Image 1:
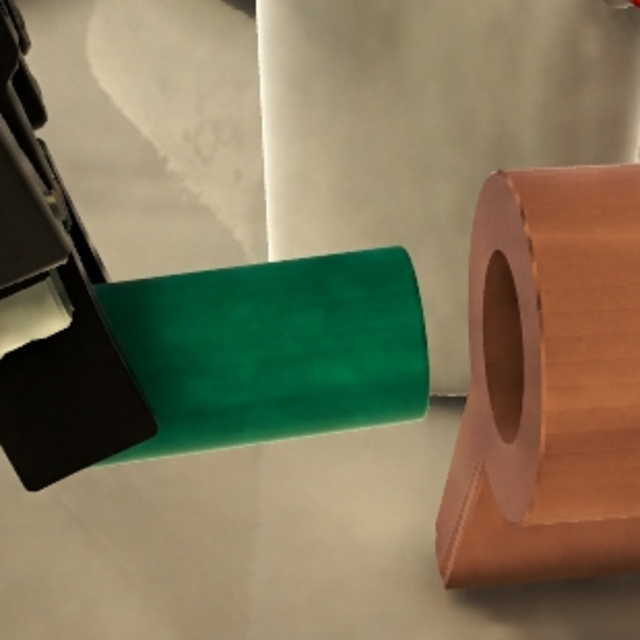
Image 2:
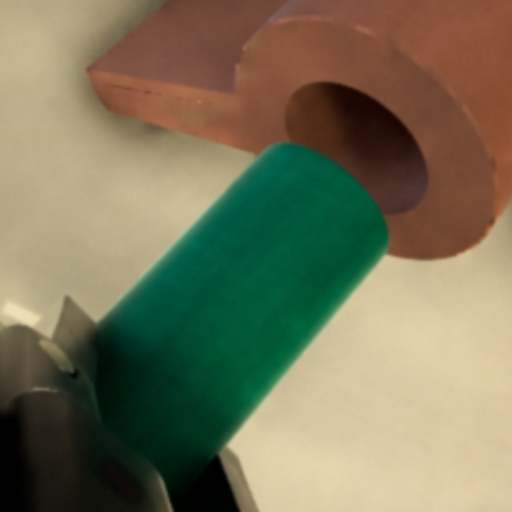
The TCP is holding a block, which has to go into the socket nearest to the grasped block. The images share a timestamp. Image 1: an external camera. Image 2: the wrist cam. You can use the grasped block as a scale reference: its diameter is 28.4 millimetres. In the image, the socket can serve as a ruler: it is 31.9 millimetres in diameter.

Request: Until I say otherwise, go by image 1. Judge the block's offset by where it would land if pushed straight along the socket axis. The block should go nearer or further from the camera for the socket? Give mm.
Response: Further, 2.9 mm.
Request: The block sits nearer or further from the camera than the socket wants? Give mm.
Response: Nearer, 2.9 mm.
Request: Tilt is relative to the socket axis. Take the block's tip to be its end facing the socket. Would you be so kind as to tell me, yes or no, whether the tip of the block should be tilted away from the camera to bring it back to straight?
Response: Yes
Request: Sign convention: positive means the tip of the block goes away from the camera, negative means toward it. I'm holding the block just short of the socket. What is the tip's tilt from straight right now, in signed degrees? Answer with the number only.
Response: -2
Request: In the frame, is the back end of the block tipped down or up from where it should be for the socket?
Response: down
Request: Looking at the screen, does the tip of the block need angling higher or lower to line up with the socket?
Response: Lower
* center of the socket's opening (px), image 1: (502, 347)
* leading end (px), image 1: (414, 332)
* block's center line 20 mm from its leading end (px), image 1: (290, 348)
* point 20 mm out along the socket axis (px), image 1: (381, 354)
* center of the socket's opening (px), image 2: (352, 151)
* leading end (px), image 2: (324, 201)
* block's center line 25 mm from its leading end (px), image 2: (234, 301)
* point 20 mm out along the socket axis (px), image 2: (292, 220)
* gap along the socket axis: 14.9 mm
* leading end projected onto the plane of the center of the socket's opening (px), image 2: (369, 149)
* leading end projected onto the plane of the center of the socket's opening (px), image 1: (505, 326)
